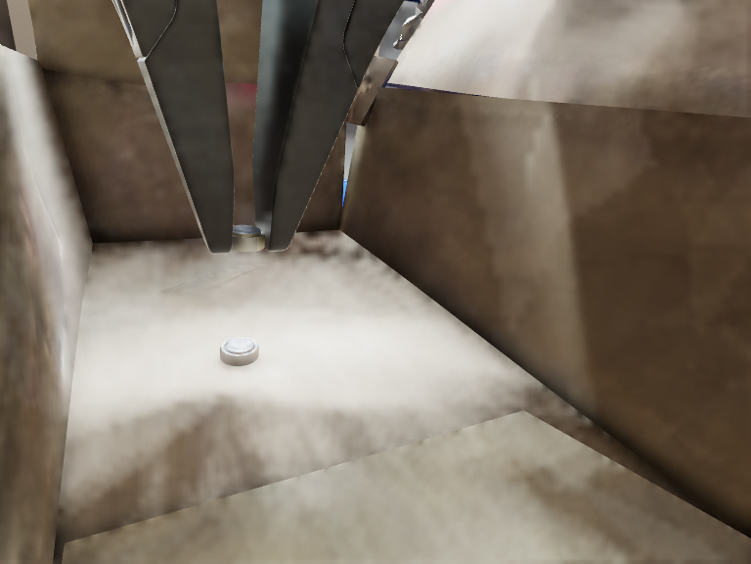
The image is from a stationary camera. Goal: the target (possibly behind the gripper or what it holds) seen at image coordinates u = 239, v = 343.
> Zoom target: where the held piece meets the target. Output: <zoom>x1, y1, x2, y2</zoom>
<zoom>100, 170, 340, 410</zoom>
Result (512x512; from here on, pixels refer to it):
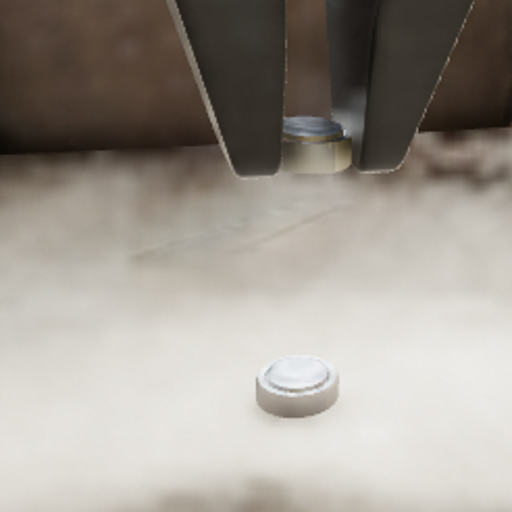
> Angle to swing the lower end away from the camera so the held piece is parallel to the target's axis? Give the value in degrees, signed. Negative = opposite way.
+1
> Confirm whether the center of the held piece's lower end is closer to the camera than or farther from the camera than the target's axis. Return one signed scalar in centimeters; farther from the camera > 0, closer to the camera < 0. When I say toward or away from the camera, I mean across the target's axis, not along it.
-0.16
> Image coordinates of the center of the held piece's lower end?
(307, 159)
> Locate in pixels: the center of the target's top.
(297, 369)
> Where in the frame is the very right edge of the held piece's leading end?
(354, 161)
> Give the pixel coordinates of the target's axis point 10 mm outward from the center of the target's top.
(297, 287)
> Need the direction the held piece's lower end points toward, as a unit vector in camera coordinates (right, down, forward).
[-0.13, 0.92, 0.38]
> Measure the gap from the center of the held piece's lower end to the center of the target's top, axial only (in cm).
2.48
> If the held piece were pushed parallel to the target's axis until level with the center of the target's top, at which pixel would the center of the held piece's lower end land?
(306, 377)
